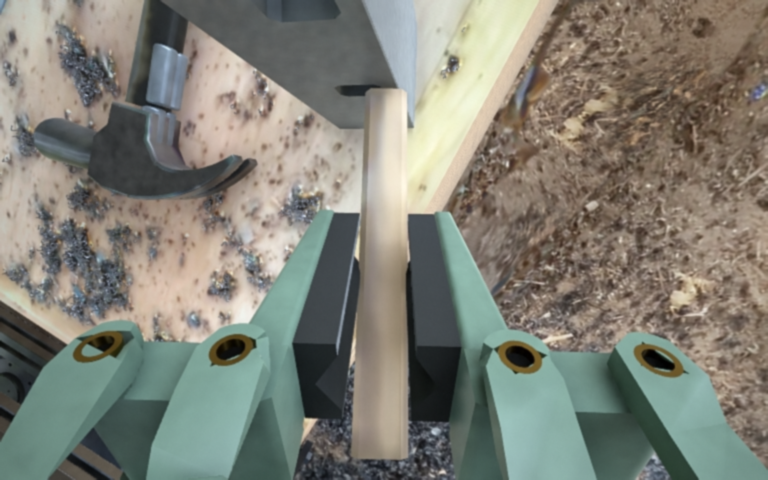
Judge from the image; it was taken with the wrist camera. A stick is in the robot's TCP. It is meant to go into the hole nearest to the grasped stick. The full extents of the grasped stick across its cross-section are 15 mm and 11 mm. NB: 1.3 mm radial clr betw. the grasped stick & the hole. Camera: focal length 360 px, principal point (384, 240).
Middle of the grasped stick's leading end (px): (386, 99)
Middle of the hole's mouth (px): (360, 90)
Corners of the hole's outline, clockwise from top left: (332, 85), (379, 84), (386, 95), (342, 96)
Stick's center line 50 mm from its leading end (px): (383, 225)
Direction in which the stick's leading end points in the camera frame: [0.02, -0.95, 0.31]
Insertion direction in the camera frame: [0.02, -0.99, -0.10]
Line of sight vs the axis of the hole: 74 degrees
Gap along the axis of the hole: 3.3 mm
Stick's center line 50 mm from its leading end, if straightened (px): (383, 233)
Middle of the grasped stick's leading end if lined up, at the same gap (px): (359, 99)
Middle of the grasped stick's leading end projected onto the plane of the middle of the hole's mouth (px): (386, 89)

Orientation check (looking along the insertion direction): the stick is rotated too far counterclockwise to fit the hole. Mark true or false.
False

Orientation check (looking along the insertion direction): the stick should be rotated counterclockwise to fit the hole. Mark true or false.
True

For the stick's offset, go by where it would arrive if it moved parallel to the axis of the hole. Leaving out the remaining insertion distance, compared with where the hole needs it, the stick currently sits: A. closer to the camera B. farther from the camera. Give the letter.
A

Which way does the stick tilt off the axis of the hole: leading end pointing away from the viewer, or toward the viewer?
Away

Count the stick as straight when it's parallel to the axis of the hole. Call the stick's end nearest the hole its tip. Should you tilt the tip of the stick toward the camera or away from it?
toward

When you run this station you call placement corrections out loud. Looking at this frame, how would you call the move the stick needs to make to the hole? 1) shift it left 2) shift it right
1
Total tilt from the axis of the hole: 24 degrees
